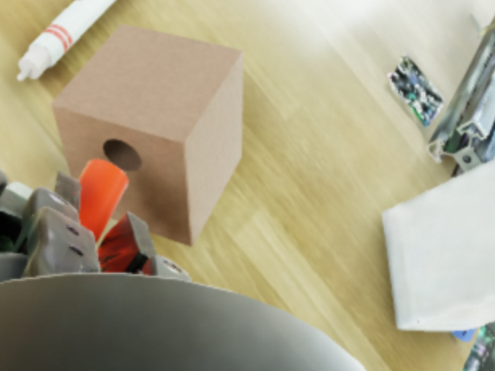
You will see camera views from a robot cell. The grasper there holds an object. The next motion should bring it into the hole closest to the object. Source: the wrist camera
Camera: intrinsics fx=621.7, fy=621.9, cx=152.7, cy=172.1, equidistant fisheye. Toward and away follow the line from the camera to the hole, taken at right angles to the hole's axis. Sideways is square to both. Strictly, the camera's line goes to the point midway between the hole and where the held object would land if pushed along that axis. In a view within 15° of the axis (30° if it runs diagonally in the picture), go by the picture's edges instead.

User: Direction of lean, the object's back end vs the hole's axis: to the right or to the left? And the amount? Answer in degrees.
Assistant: Right, 6°
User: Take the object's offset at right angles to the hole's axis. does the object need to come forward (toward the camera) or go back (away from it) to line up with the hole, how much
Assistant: back, 9 mm
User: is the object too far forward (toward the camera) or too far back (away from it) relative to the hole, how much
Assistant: too far forward, 9 mm
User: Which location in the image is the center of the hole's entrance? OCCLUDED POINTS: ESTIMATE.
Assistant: (122, 155)
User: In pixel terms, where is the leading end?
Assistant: (108, 172)
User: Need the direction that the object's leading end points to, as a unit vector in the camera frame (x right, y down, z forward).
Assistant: [0.40, -0.79, 0.47]
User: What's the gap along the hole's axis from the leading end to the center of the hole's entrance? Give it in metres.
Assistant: 0.015 m
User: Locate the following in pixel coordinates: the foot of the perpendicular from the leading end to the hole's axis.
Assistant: (101, 185)
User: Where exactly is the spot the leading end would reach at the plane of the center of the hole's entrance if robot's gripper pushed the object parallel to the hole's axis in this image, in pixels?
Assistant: (129, 142)
